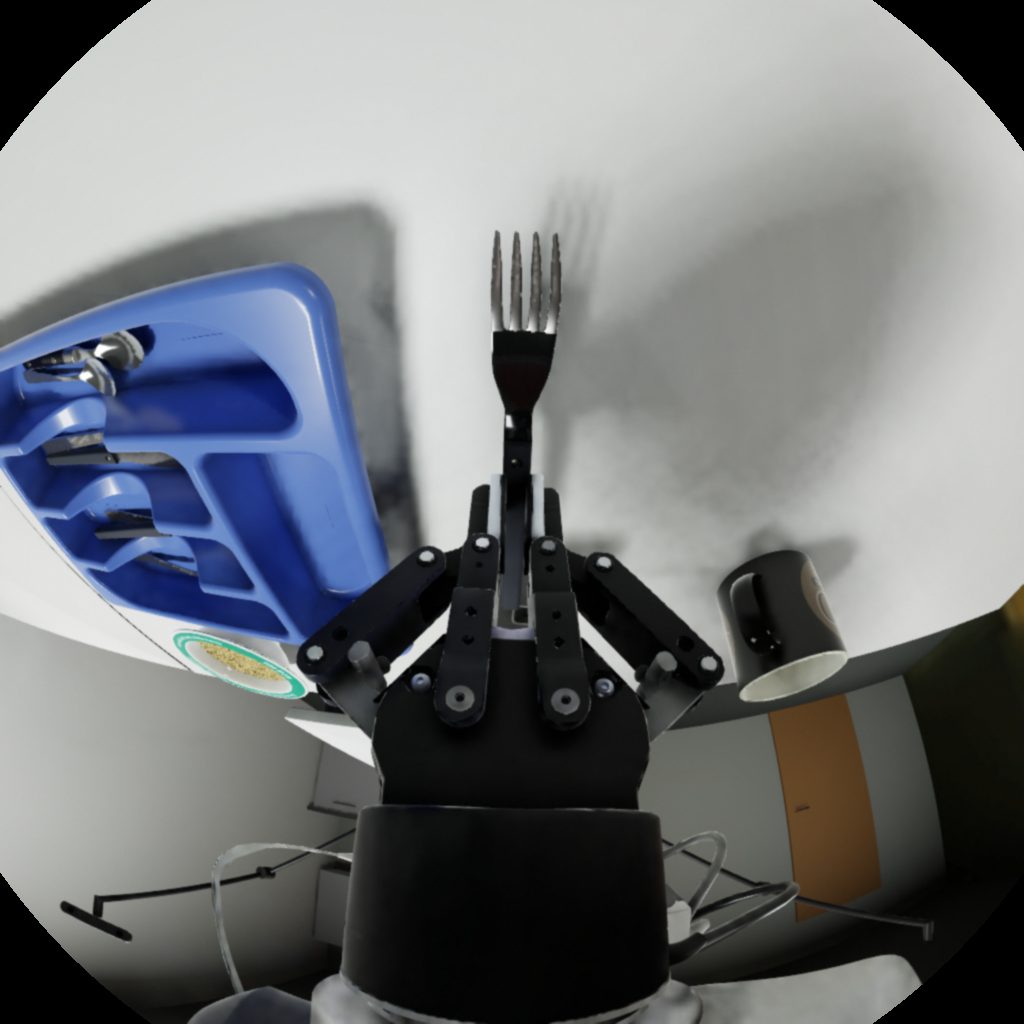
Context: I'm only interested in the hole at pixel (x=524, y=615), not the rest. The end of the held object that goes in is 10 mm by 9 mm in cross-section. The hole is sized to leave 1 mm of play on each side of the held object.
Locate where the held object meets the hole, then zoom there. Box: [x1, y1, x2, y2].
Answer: [460, 550, 560, 650]
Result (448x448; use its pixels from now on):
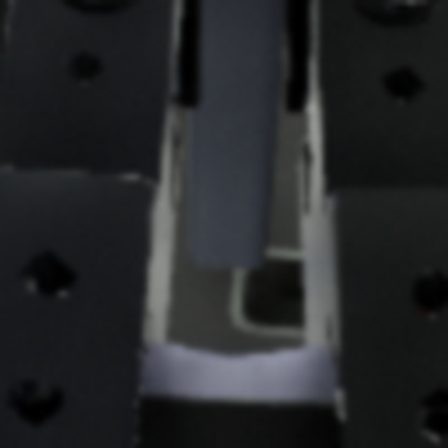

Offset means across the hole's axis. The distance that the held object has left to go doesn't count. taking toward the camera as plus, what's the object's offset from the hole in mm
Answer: +1.9 mm

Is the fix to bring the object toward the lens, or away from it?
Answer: Away from the lens, 1.9 mm.

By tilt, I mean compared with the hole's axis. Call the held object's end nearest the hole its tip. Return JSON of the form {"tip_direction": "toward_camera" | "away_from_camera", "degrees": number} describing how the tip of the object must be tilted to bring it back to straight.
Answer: {"tip_direction": "away_from_camera", "degrees": 4}

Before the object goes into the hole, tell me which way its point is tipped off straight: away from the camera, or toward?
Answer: Toward

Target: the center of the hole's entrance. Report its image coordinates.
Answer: (287, 292)

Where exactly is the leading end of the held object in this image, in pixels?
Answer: (229, 243)

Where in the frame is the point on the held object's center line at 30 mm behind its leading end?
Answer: (235, 94)

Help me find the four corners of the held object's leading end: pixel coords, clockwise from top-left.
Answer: (193, 213), (269, 219), (265, 273), (187, 267)

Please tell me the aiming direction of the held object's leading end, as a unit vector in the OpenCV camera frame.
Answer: [-0.03, 0.73, 0.68]

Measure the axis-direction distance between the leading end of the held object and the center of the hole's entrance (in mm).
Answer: 15.0 mm

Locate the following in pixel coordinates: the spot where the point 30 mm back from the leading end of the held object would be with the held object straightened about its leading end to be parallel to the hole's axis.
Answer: (235, 109)

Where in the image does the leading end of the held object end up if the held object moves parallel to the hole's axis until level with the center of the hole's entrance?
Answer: (226, 300)
